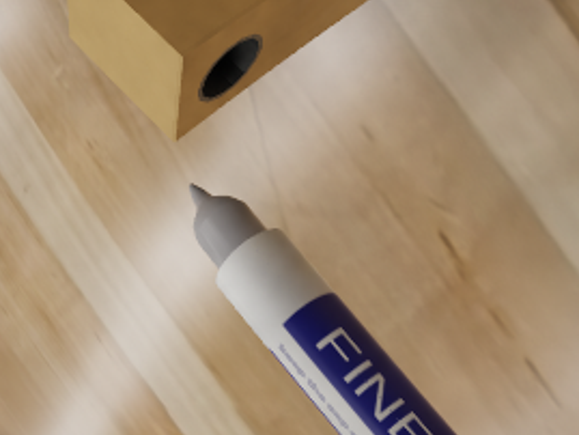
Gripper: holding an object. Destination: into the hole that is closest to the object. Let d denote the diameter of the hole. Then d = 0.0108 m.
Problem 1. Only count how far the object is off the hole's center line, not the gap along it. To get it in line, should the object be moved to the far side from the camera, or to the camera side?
To the camera side, 6.8 mm.
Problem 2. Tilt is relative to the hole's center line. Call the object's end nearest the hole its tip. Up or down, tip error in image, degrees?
Up 5°
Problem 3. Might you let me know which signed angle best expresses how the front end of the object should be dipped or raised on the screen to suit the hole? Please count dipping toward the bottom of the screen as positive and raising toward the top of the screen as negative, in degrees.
+5°
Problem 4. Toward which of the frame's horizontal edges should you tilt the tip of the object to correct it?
Toward the bottom edge
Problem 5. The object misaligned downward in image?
Yes
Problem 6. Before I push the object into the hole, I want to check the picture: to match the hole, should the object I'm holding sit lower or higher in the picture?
higher
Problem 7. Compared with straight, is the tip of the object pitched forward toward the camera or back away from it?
The tip is pitched back away from the camera.
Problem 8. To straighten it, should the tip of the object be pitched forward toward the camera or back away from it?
The tip should be pitched forward toward the camera.
